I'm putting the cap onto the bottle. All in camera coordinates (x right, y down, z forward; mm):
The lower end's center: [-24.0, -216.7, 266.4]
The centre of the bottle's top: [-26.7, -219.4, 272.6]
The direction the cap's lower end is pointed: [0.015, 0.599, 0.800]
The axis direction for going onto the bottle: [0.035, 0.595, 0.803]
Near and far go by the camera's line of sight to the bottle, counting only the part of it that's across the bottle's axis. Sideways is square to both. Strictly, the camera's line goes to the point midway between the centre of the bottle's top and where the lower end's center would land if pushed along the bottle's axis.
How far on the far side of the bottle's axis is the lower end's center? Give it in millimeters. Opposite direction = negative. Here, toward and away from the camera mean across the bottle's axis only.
-6.1

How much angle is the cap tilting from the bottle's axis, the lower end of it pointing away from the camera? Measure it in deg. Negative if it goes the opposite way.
0

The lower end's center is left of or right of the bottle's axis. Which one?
right

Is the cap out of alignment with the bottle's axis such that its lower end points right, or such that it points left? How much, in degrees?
left, 1°
